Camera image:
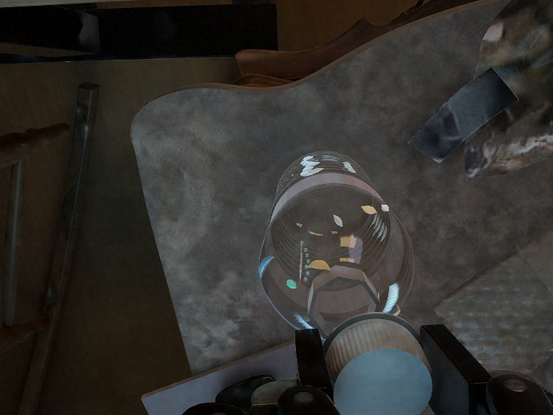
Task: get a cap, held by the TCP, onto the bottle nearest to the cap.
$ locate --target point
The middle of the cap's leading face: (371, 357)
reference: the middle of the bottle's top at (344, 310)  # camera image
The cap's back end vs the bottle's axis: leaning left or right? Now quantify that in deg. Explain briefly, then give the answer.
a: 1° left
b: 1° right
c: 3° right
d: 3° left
Leading end at (371, 357)
10 mm back along its center line: (378, 378)
If it were straight, that would be at (375, 374)
The difference has a component of 2.0 px right
At about 3.62 px/mm, that's 2.0 / 3.62 = 0.6 mm
Its back end leans asin(0.6 / 10) = 3° that way, so its leading end points left
Answer: c
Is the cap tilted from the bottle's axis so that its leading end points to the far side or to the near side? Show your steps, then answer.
Leading end at (371, 357)
10 mm back along its center line: (378, 378)
If it were straight, that would be at (375, 374)
The difference has a component of 4.2 px to the far side
At about 3.27 px/mm, that's 4.2 / 3.27 = 1.3 mm
Its back end leans asin(1.3 / 10) = 7° that way, so its leading end points to the near side
Answer: Near side
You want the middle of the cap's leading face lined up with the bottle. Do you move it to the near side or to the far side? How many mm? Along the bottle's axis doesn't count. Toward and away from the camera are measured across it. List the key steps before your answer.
Leading end at (371, 357), bottle at (344, 310)
Gap along the axis ≈ 22.3 mm
Pushed straight on, it lands at (363, 324)
Its miss has a component of 17.5 px to the far side
Scale that way ≈ 2.79 px/mm
Offset = 17.5 / 2.79 = 6.3 mm
Answer: 6.3 mm to the near side
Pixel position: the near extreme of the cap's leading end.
(362, 312)
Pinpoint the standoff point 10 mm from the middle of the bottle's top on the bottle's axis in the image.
(346, 323)
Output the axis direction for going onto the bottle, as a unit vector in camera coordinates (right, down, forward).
[0.05, -0.22, 0.97]
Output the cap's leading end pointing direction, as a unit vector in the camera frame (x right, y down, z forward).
[-0.03, -0.33, 0.94]
